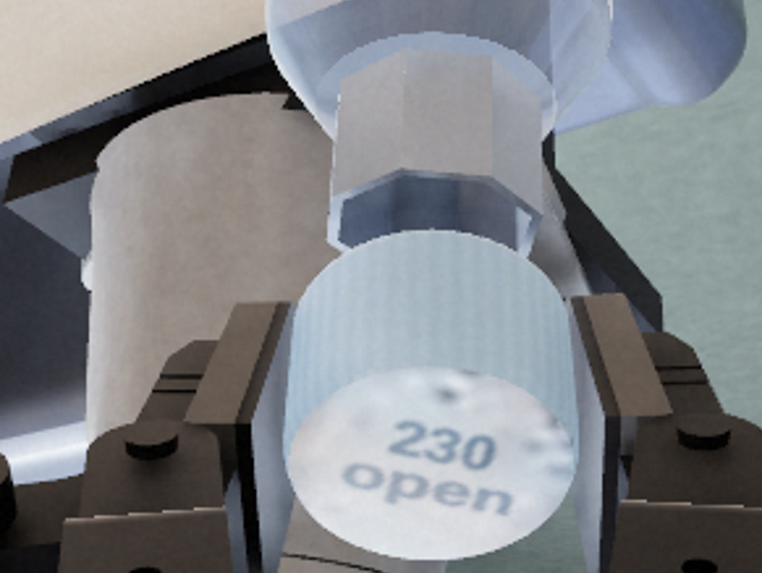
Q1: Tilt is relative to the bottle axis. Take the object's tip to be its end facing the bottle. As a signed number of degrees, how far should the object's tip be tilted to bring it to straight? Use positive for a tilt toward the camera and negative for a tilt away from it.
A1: +22°
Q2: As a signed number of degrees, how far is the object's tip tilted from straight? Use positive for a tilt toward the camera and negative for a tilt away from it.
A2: -22°
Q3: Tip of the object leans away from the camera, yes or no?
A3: Yes
